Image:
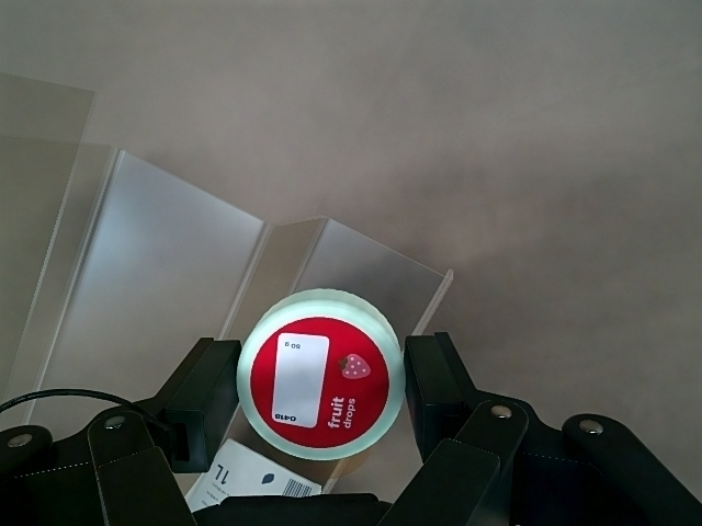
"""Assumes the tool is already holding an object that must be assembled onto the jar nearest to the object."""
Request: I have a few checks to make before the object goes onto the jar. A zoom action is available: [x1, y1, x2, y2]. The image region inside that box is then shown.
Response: [190, 116, 600, 526]
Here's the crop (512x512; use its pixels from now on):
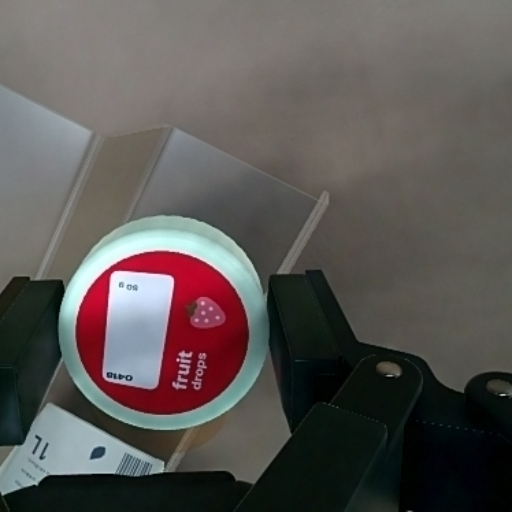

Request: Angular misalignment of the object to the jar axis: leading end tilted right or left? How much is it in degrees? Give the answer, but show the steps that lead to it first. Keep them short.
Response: Leading end at (167, 309)
10 mm back along its center line: (165, 323)
If it were straight, that would be at (160, 325)
The difference has a component of 3.4 px right
At about 3.71 px/mm, that's 3.4 / 3.71 = 0.9 mm
Its back end leans asin(0.9 / 10) = 5° that way, so its leading end points left
=> Left, 5°

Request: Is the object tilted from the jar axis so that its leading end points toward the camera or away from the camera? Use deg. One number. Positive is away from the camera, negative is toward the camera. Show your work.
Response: If it were straight, the object would be seen about 28° from end-on
It's seen about 22° from end-on
Its back end leans 28 - 22 = 6° toward the camera, so its leading end points away from the camera
=> 6

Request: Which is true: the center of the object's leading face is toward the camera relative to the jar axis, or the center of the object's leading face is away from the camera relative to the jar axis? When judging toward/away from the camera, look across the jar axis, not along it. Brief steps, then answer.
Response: Leading end at (167, 309), jar at (157, 389)
Gap along the axis ≈ 9.5 mm
Pushed straight on, it lands at (173, 295)
Its miss has a component of 93.0 px toward the camera
Scale that way ≈ 2.88 px/mm
Offset = 93.0 / 2.88 = 32.3 mm
=> Toward
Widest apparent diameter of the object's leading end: 193 px
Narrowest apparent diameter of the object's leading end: 182 px
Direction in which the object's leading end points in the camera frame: [0.00, -0.16, 0.99]
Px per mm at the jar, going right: 3.2
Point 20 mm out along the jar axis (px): (143, 430)
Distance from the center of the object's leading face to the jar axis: 32.8 mm
